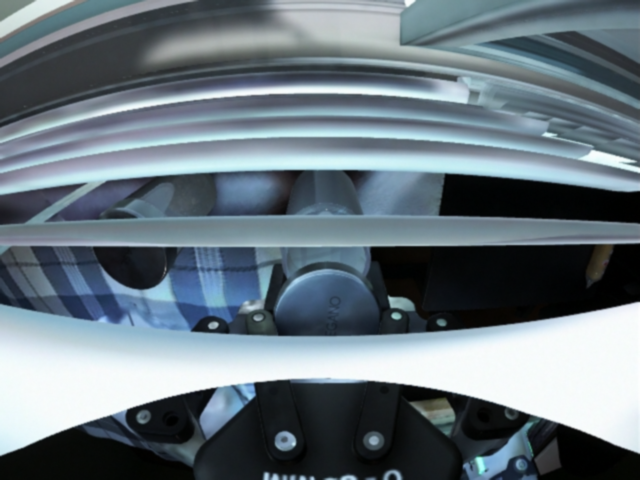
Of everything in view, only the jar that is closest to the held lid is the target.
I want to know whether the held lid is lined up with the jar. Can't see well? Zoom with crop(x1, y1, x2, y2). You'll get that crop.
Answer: crop(240, 190, 440, 390)
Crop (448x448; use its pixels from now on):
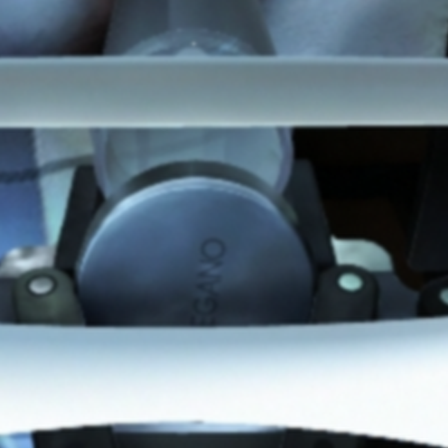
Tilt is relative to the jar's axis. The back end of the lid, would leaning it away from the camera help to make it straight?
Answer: Yes
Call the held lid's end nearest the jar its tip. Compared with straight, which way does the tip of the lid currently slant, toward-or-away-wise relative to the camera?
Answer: Away from the camera
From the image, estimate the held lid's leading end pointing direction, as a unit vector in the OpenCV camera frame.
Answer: [0.00, -0.21, 0.98]
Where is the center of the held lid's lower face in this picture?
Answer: (195, 266)
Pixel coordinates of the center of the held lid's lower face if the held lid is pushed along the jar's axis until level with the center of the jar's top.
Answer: (194, 242)
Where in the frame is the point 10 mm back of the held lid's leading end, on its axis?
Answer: (196, 289)
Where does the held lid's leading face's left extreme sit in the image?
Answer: (82, 270)
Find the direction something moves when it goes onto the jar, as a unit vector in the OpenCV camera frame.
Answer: [-0.01, -0.46, 0.89]
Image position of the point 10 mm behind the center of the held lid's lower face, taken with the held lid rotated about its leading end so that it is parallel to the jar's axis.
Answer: (196, 301)
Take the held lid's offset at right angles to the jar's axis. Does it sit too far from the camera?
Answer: Yes.
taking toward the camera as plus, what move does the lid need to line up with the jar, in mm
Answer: +19 mm
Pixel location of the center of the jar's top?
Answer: (193, 161)
